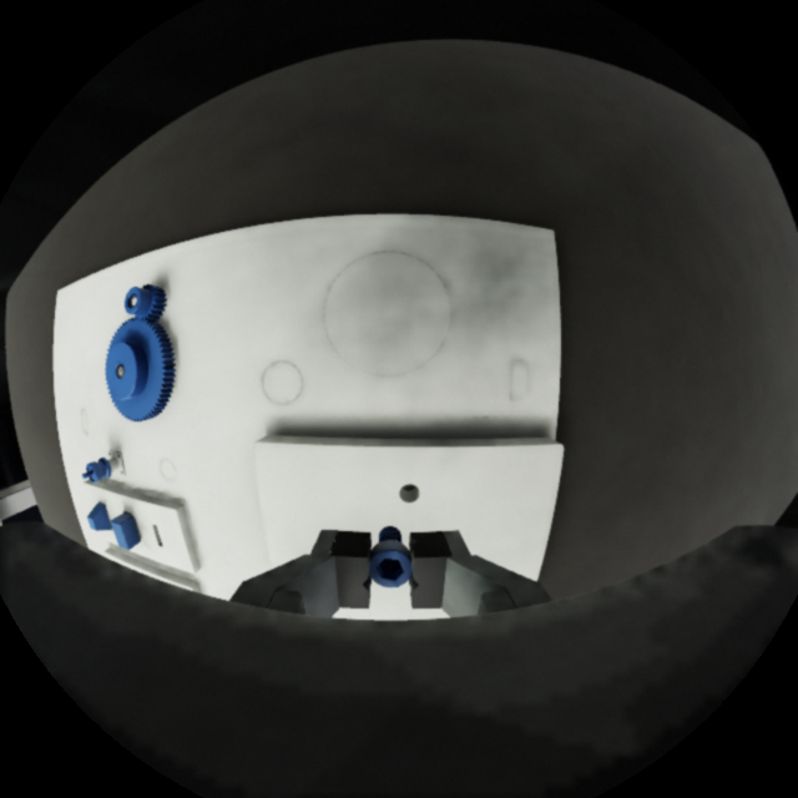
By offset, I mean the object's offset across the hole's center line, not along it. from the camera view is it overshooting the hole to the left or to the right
to the left
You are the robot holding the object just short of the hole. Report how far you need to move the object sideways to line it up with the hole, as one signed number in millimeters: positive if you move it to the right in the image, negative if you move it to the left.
+8.1 mm
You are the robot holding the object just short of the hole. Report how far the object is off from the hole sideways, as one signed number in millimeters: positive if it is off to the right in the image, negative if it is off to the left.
-8.1 mm
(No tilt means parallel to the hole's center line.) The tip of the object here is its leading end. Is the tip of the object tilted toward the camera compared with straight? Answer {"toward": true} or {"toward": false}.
{"toward": false}
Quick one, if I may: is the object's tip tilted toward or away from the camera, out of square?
Away
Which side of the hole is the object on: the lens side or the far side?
the far side
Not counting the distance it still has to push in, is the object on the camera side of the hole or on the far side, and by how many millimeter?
On the far side, 3.1 mm.
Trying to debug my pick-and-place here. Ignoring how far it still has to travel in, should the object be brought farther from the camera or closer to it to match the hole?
Closer
